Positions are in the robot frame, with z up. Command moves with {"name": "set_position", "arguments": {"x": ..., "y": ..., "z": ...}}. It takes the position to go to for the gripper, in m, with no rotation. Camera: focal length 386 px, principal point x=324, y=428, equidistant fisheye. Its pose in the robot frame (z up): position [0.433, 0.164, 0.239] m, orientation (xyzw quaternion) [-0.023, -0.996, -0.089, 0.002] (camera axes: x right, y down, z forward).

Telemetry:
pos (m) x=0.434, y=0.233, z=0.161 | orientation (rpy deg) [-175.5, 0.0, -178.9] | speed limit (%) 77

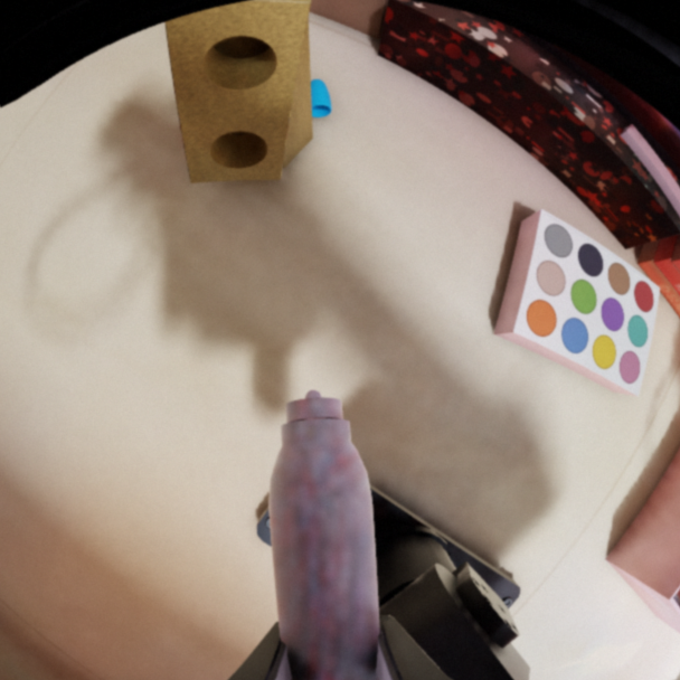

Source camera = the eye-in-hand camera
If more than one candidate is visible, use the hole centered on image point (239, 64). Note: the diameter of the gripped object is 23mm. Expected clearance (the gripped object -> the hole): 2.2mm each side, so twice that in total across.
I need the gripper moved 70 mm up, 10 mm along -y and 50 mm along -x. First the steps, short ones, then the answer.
Now at x=0.434, y=0.233, z=0.161
Move by x=-0.050, y=-0.010, z=0.070
x: 0.434 - 0.050 = 0.384
y: 0.233 - 0.010 = 0.223
z: 0.161 + 0.070 = 0.231
Final answer: {"name": "set_position", "arguments": {"x": 0.384, "y": 0.223, "z": 0.231}}

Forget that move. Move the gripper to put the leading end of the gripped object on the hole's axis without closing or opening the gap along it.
{"name": "set_position", "arguments": {"x": 0.453, "y": 0.234, "z": 0.160}}
